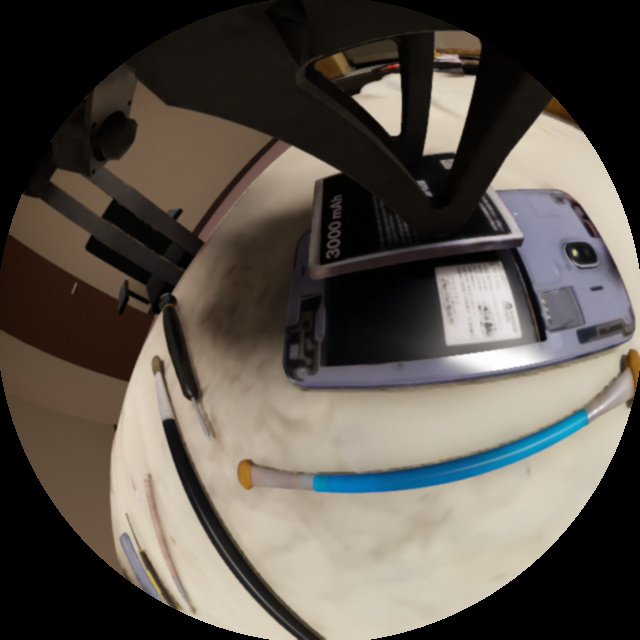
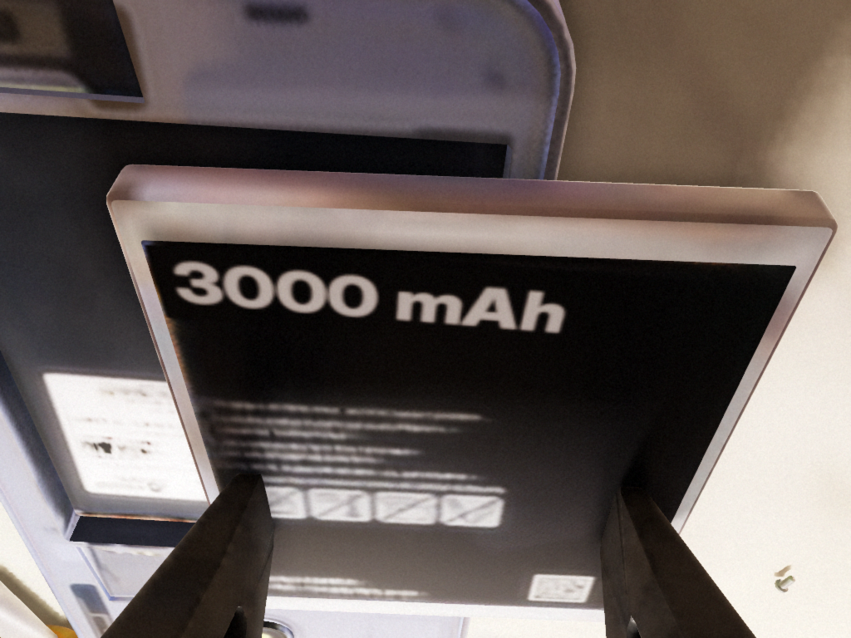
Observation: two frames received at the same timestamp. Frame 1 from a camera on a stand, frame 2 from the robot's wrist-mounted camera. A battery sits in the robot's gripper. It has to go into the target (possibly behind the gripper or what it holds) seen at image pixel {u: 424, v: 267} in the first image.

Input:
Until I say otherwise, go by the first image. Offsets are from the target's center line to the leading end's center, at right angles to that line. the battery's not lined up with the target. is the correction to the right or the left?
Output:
to the right
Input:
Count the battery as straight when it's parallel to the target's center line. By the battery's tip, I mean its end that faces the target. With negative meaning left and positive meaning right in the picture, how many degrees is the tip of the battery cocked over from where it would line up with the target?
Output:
-3°
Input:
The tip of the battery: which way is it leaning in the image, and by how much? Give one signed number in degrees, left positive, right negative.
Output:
3°
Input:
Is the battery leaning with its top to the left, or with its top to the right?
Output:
Top to the right
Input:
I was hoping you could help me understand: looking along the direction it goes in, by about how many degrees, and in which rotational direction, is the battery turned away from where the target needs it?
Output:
2° counterclockwise
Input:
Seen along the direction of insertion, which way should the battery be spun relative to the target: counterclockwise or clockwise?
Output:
It should be spun clockwise.
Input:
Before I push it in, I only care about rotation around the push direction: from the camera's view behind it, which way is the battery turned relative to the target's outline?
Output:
Counterclockwise
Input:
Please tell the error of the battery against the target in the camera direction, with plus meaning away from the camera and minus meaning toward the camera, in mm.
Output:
+29 mm
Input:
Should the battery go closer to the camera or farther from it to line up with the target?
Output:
Closer
